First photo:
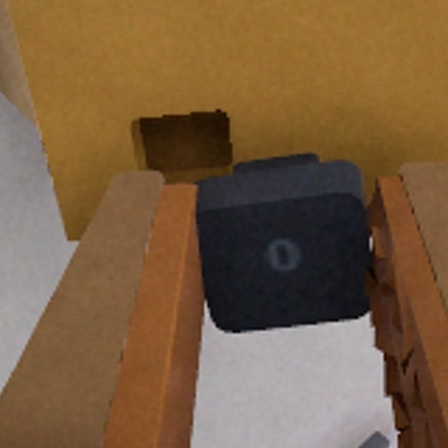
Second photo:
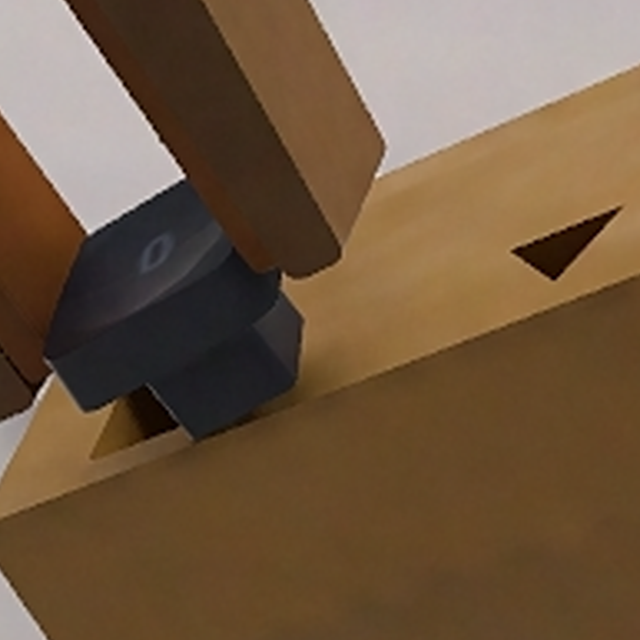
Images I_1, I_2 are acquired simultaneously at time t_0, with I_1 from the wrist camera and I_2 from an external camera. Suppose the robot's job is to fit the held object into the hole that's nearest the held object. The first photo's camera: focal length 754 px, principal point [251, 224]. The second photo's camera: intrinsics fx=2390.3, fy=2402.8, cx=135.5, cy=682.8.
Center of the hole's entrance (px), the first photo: [184, 159]
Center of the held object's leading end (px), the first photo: [280, 192]
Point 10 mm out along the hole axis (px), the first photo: [183, 208]
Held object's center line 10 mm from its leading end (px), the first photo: [283, 257]
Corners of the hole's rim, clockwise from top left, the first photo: [128, 119], [227, 109], [237, 195], [144, 205]
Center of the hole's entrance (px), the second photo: [159, 405]
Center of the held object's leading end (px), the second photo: [247, 377]
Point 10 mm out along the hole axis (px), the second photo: [86, 289]
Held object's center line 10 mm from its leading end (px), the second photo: [160, 269]
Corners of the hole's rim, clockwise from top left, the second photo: [120, 391], [230, 347], [200, 419], [86, 463]
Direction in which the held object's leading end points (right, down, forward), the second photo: [0.59, 0.64, 0.49]
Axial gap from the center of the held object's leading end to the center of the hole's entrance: 1 mm
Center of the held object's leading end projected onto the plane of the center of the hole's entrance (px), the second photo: [257, 393]
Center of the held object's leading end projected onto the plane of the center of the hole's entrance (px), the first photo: [279, 186]
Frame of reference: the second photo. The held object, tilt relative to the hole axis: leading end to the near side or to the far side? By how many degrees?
4° to the far side
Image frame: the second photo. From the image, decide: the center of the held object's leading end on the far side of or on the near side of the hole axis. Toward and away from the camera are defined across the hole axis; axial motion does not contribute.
Near side
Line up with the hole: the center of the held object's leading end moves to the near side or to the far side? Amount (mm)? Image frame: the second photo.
8 mm to the far side
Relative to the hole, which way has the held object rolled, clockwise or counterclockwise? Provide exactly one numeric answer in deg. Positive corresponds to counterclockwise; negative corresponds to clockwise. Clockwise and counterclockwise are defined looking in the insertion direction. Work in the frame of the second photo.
5
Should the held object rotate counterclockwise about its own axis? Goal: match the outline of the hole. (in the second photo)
No
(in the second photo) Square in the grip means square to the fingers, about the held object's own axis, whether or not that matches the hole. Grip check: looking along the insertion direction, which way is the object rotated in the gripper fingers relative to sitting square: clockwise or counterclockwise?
Counterclockwise
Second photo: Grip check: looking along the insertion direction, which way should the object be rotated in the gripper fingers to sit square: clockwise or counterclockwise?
Clockwise
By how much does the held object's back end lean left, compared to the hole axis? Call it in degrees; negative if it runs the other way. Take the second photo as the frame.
7
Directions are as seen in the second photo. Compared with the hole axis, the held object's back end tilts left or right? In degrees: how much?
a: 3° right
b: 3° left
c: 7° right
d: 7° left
d
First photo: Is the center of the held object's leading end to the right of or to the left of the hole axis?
Right
